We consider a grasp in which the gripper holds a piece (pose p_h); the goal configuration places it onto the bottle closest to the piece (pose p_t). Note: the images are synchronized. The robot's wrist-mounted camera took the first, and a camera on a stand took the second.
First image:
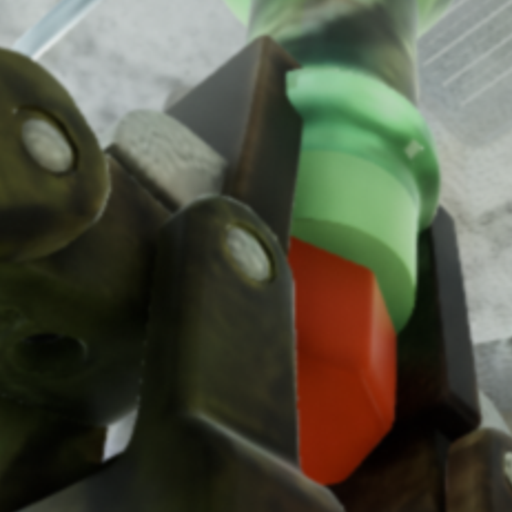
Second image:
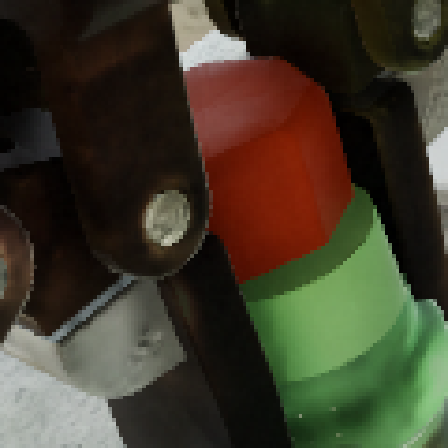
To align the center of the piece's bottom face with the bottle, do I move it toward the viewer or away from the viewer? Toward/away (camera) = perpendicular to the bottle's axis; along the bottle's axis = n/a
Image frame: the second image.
Toward
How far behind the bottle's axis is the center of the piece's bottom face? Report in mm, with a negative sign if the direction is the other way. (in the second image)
3.4
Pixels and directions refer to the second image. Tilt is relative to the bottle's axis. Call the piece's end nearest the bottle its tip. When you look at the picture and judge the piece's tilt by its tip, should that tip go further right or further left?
The tip should go further right.
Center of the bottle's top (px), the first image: (309, 298)
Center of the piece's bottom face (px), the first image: (279, 327)
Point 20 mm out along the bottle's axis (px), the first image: (294, 458)
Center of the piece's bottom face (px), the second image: (237, 218)
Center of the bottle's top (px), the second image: (272, 235)
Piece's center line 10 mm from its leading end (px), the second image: (212, 137)
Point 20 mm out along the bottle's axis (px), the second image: (207, 71)
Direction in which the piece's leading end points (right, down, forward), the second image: [0.26, 0.78, 0.57]
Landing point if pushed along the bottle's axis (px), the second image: (242, 229)
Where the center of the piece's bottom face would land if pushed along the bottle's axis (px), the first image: (280, 317)
